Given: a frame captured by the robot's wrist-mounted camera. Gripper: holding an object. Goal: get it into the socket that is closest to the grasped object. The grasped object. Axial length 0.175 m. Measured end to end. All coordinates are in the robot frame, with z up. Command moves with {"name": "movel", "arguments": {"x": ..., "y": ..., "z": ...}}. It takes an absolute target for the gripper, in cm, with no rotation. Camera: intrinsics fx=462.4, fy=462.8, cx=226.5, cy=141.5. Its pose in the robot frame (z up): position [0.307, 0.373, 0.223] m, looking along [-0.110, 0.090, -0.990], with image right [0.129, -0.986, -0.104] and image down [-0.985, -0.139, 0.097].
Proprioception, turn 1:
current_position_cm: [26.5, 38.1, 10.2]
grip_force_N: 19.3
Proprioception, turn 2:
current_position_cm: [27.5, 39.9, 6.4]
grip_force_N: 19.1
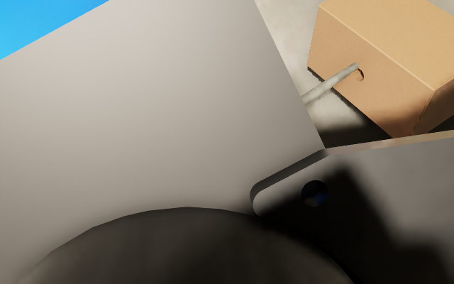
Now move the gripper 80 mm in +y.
{"name": "movel", "arguments": {"x": 27.5, "y": 47.9, "z": 6.4}}
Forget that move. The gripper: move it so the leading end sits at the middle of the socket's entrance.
{"name": "movel", "arguments": {"x": 27.2, "y": 39.7, "z": 6.1}}
